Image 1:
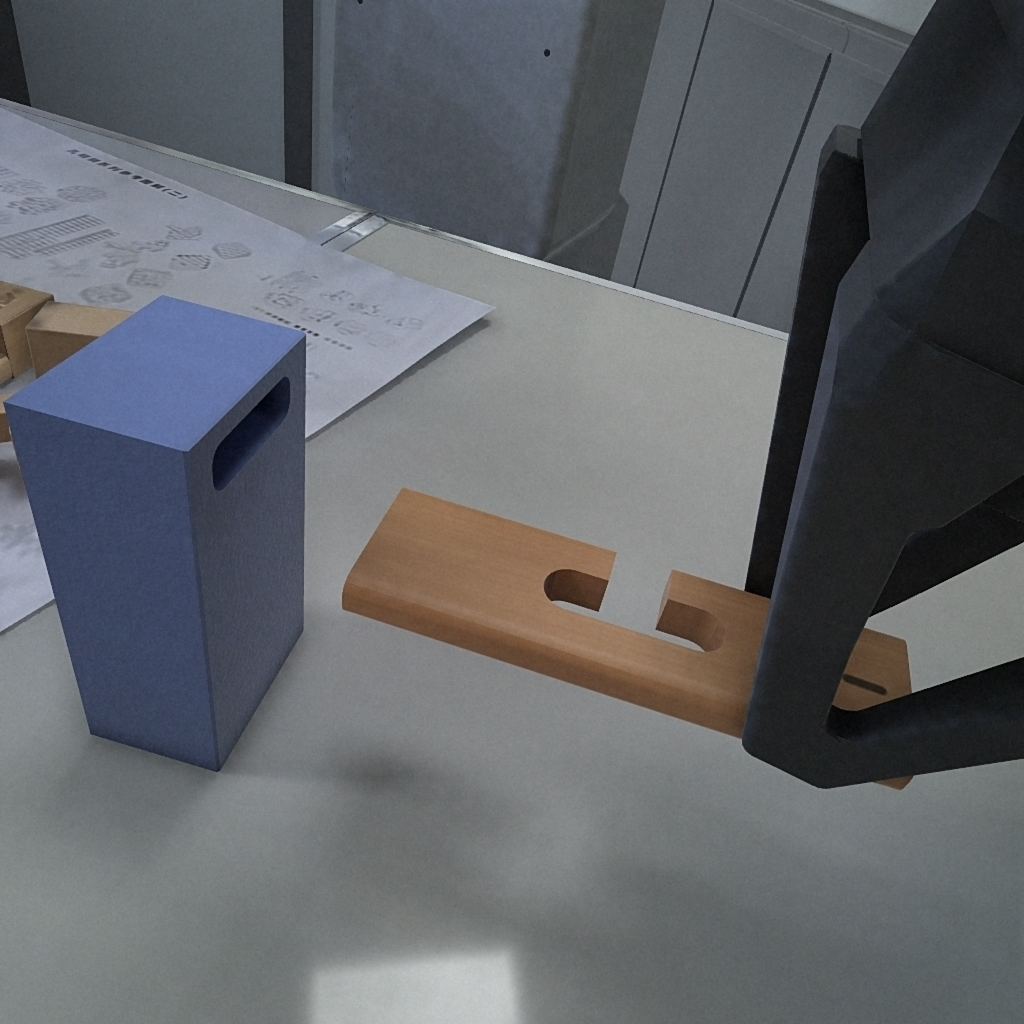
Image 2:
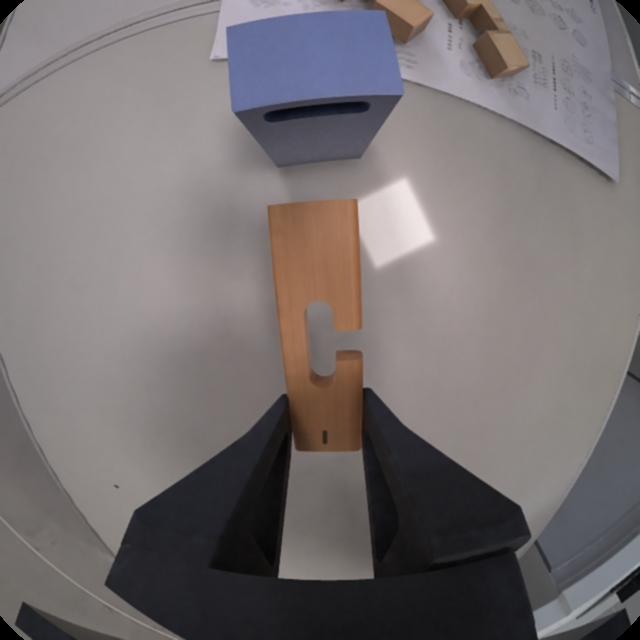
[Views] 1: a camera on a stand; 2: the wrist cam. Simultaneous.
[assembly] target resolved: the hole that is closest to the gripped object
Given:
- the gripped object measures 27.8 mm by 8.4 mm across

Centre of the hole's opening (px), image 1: [254, 430]
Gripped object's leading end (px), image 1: [375, 545]
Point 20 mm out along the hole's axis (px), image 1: [365, 460]
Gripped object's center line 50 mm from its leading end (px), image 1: [650, 632]
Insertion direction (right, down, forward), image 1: [-0.96, -0.26, 0.07]
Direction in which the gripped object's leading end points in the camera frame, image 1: [-0.95, -0.29, 0.11]
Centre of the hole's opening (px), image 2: [316, 110]
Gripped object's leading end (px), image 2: [312, 202]
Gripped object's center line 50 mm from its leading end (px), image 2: [322, 352]
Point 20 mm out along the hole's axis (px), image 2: [326, 179]
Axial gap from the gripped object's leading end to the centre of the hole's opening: 24.5 mm
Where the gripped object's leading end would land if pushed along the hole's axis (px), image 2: [302, 128]
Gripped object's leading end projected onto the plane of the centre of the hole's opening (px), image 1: [245, 509]
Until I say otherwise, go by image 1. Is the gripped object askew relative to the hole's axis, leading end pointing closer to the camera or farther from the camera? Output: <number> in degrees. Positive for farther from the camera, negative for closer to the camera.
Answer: 3
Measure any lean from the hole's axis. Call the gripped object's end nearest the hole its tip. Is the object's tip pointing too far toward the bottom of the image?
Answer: No
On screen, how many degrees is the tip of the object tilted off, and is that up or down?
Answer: 2°, up
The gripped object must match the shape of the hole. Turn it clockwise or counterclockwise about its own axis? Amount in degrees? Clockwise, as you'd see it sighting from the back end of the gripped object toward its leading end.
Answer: Clockwise, 5 deg
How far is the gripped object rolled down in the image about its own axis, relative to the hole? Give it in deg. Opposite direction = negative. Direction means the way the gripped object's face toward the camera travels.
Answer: 5
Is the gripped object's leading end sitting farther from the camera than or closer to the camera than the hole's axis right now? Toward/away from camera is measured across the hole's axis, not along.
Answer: Farther
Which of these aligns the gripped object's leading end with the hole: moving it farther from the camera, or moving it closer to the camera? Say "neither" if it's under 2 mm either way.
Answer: Closer
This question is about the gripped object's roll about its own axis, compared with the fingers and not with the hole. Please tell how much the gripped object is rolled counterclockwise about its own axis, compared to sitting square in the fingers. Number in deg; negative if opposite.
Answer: 3
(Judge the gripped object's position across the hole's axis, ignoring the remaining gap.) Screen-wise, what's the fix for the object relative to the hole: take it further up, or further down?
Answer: Take it further up on the screen.
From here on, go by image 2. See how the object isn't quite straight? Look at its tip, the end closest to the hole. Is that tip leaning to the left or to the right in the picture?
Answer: Right
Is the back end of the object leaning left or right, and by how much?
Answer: Left, 3°
